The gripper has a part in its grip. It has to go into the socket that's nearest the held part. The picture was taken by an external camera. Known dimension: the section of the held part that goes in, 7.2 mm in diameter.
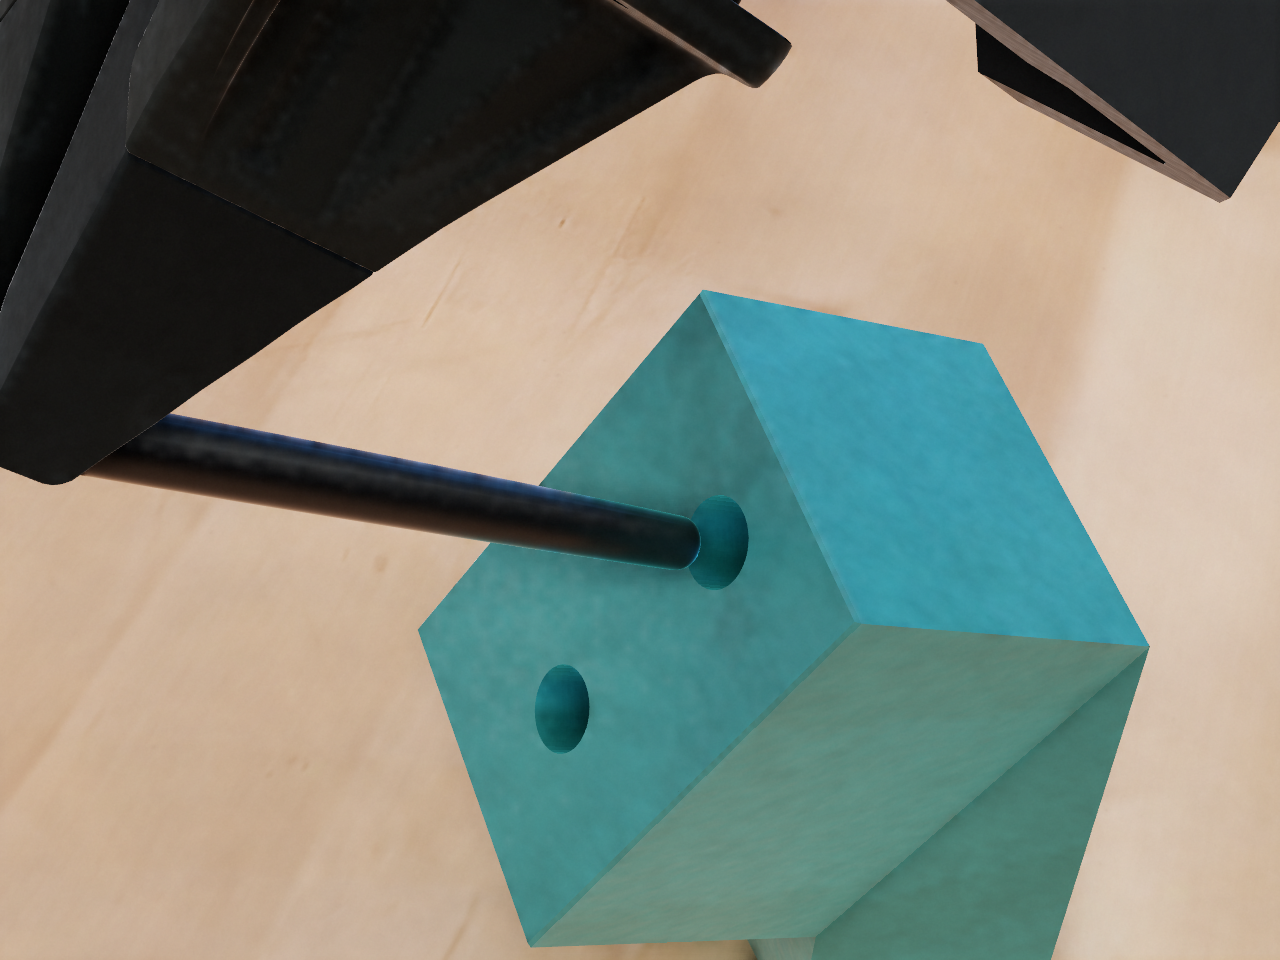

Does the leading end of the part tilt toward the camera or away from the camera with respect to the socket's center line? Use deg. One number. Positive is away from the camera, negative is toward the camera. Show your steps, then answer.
If it were straight, the part would be seen about 50° from end-on
It's seen about 48° from end-on
Its tail end leans 50 - 48 = 2° toward the camera, so its leading end points away from the camera
=> 2

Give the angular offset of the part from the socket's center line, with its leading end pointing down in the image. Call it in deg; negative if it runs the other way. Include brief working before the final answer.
Leading end at (688, 544)
50 mm back along its center line: (341, 483)
If it were straight, that would be at (329, 508)
The difference has a component of 25.9 px up in the image
At about 9.51 px/mm, that's 25.9 / 9.51 = 2.7 mm
Its tail end leans asin(2.7 / 50) = 3° that way, so its leading end points down in the image
=> 3
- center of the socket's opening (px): (716, 542)
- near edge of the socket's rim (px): (748, 545)
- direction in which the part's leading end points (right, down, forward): [0.74, 0.15, 0.65]
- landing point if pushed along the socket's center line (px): (700, 546)
